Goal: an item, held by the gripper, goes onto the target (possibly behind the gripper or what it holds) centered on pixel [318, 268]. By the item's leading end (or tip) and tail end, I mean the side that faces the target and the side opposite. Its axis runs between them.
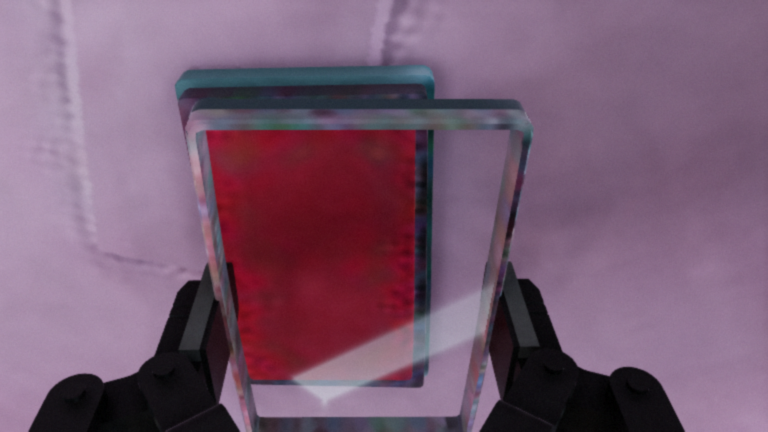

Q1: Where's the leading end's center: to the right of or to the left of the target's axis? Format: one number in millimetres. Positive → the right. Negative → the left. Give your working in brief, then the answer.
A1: Leading end at (358, 297), target at (318, 268)
Gap along the axis ≈ 23.9 mm
Pushed straight on, it lands at (362, 247)
Its miss has a component of 40.5 px to the right
Scale that way ≈ 3.03 px/mm
Offset = 40.5 / 3.03 = 13.4 mm
=> 13.4
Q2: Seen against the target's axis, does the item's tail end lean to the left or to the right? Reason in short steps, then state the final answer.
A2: Leading end at (358, 297)
10 mm back along its center line: (358, 323)
If it were straight, that would be at (356, 321)
The difference has a component of 2.5 px to the right
At about 3.57 px/mm, that's 2.5 / 3.57 = 0.7 mm
Its tail end leans asin(0.7 / 10) = 4° that way, so its leading end points to the left
=> right
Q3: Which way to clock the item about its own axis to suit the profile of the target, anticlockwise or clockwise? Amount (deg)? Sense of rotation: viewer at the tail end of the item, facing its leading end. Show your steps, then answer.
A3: Across its leading end, its midline runs from (224, 299) to (489, 295)
Matched to the target, that would run from (225, 303) to (490, 290)
So it's rolled about 3° clockwise
=> anticlockwise, 3°
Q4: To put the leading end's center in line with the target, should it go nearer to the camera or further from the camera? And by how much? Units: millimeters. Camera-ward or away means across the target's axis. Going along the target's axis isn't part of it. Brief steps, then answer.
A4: Leading end at (358, 297), target at (318, 268)
Gap along the axis ≈ 23.9 mm
Pushed straight on, it lands at (362, 247)
Its miss has a component of 26.3 px nearer to the camera
Scale that way ≈ 2.37 px/mm
Offset = 26.3 / 2.37 = 11.1 mm
=> further, 11.1 mm
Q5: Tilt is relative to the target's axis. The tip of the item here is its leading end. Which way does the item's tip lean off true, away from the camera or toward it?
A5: Toward
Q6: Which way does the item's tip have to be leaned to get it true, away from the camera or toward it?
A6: Away
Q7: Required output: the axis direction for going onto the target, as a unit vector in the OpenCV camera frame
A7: [0.02, -0.57, 0.82]
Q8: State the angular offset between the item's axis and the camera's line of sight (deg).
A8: 46°
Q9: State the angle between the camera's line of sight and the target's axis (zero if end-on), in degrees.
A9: 40°
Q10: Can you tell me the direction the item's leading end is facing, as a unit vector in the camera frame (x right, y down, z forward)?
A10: [-0.04, -0.62, 0.78]
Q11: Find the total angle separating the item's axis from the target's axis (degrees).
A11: 5°
